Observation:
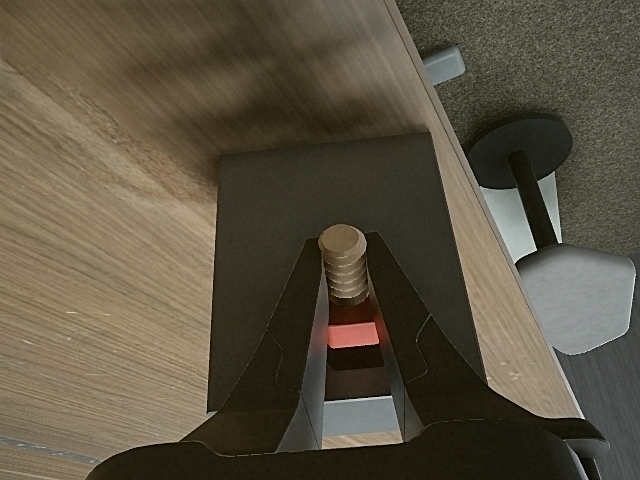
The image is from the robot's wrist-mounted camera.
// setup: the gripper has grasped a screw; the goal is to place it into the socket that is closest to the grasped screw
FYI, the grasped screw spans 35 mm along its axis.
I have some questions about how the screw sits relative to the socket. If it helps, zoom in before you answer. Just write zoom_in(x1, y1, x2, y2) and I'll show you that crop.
zoom_in(270, 210, 480, 420)
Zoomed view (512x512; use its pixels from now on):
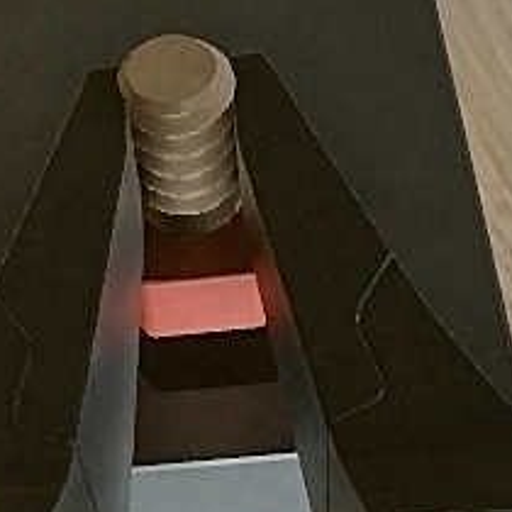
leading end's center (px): (199, 250)
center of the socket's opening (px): (208, 283)
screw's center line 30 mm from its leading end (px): (178, 96)
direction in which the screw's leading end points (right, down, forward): [0.12, 0.65, 0.75]
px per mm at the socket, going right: 7.9
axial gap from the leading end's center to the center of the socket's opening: 4.5 mm
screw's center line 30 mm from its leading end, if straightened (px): (185, 127)
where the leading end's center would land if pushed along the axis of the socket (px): (201, 266)

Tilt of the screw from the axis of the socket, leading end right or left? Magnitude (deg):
right, 1°

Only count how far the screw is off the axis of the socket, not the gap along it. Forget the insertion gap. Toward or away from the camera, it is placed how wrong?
Too far away from the camera

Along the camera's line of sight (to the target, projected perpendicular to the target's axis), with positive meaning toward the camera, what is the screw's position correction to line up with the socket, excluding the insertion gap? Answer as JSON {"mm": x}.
{"mm": 2.5}

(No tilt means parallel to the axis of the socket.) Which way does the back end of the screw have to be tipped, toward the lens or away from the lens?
Toward the lens

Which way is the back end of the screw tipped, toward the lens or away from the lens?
Away from the lens

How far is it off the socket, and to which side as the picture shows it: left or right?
0.7 mm to the left

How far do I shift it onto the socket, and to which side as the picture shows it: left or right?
0.7 mm to the right
